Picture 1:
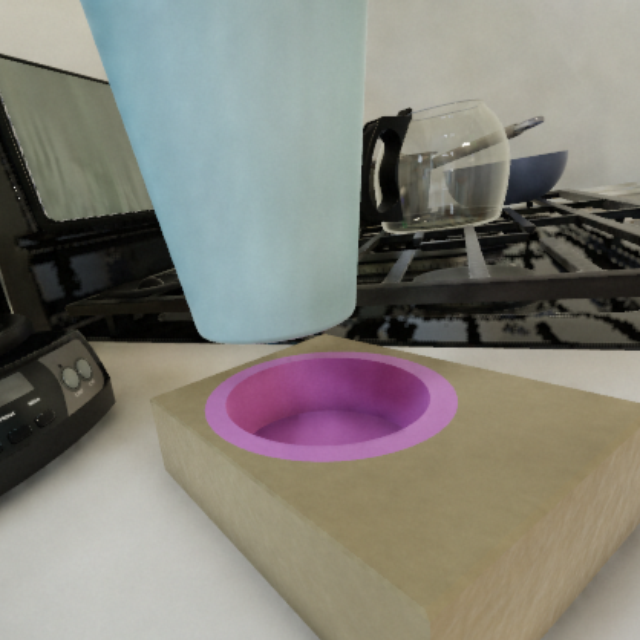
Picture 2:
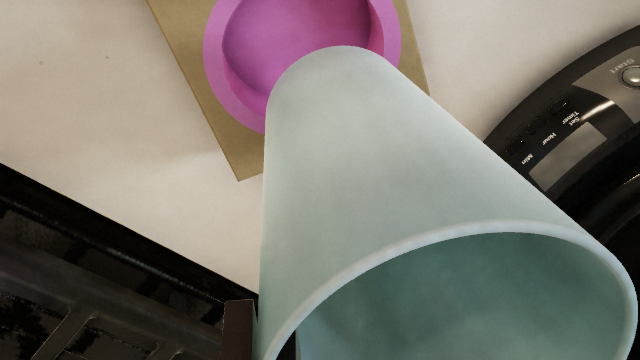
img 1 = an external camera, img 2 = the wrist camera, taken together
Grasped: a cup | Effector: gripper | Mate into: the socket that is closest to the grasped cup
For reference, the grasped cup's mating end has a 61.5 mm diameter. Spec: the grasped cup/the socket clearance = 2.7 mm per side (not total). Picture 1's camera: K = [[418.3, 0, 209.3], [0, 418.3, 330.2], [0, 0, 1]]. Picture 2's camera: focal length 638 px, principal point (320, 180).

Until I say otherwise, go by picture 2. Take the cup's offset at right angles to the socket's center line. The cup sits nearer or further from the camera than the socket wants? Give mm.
Further, 15.7 mm.
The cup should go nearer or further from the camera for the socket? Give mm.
Nearer, 15.7 mm.
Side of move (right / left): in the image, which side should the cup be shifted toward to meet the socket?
Left
